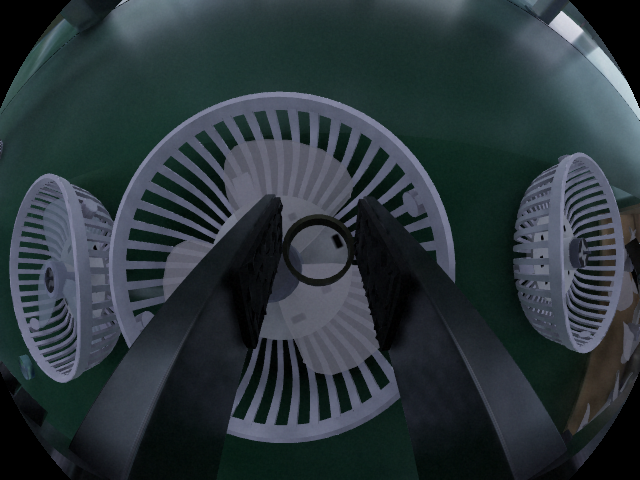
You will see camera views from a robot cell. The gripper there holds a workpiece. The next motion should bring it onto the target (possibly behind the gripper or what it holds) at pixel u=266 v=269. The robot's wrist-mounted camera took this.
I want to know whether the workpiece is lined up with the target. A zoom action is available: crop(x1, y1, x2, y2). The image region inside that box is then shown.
crop(230, 160, 470, 400)
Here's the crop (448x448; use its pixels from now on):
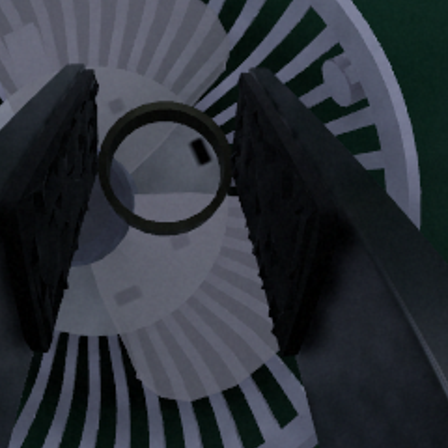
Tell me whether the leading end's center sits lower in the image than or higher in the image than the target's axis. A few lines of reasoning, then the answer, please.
Leading end at x=165, y=172, target at x=68, y=204
Gap along the axis ≈ 3.9 mm
Pushed straight on, it lands at x=165, y=173
Its miss has a component of 31.7 px toward the top of the picture
Scale that way ≈ 4.28 px/mm
Offset = 31.7 / 4.28 = 7.4 mm
Final answer: higher
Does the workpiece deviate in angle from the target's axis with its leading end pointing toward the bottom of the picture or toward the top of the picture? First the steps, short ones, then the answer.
Leading end at x=165, y=172
10 mm back along its center line: x=165, y=160
If it were straight, that would be at x=165, y=171
The difference has a component of 11.3 px toward the top of the picture
At about 4.94 px/mm, that's 11.3 / 4.94 = 2.3 mm
Its tail end leans asin(2.3 / 10) = 13° that way, so its leading end points toward the bottom of the picture
Final answer: down
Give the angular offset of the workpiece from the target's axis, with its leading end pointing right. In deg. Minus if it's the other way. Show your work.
Leading end at x=165, y=172
10 mm back along its center line: x=165, y=160
If it were straight, that would be at x=165, y=171
The difference has a component of 0.1 px right
At about 4.94 px/mm, that's 0.1 / 4.94 = 0.0 mm
Its tail end leans asin(0.0 / 10) = 0° that way
Final answer: 0
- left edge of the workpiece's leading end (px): x=101, y=172
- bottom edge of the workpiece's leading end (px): x=165, y=236
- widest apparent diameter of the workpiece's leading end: 127 px
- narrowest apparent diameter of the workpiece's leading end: 121 px
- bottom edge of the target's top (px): x=69, y=265
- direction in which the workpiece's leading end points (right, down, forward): [-0.02, 0.31, 0.95]
